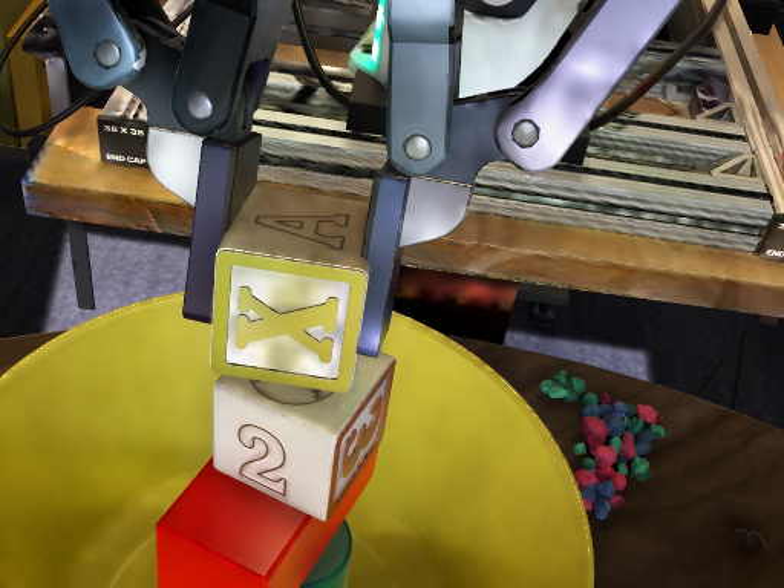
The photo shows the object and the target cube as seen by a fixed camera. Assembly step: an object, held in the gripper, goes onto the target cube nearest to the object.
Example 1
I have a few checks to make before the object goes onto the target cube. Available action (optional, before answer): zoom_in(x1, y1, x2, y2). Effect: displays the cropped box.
zoom_in(160, 120, 580, 540)
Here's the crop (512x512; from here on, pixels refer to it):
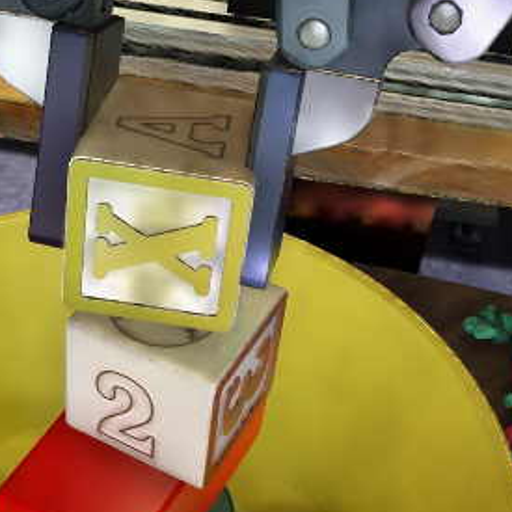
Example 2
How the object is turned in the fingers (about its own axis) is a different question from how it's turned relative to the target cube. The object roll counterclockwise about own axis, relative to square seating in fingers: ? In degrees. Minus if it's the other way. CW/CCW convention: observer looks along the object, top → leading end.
6
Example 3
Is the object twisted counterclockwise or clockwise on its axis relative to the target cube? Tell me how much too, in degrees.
Counterclockwise, 22°
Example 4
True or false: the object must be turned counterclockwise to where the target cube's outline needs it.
False
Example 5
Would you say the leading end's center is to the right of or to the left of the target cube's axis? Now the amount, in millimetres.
Left, 4.3 mm
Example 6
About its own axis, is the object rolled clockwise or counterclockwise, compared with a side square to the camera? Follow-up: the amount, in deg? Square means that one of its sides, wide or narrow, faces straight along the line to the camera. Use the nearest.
Clockwise, 4°
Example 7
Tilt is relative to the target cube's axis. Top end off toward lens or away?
away
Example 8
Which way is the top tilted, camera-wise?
Away from the camera.
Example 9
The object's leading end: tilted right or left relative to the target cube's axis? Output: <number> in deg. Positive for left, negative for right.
2
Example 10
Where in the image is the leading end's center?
[159, 273]
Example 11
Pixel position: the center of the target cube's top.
[180, 303]
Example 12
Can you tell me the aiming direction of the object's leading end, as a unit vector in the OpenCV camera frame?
[-0.14, 0.84, 0.52]
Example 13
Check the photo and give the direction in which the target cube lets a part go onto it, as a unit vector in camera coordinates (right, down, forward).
[-0.12, 0.74, 0.66]
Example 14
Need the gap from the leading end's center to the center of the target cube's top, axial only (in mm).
5.9 mm
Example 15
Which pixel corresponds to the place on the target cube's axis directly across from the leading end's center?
[182, 280]
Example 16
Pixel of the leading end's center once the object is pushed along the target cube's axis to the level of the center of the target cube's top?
[157, 296]
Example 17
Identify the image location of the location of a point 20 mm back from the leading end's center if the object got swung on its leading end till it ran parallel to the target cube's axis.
[165, 189]
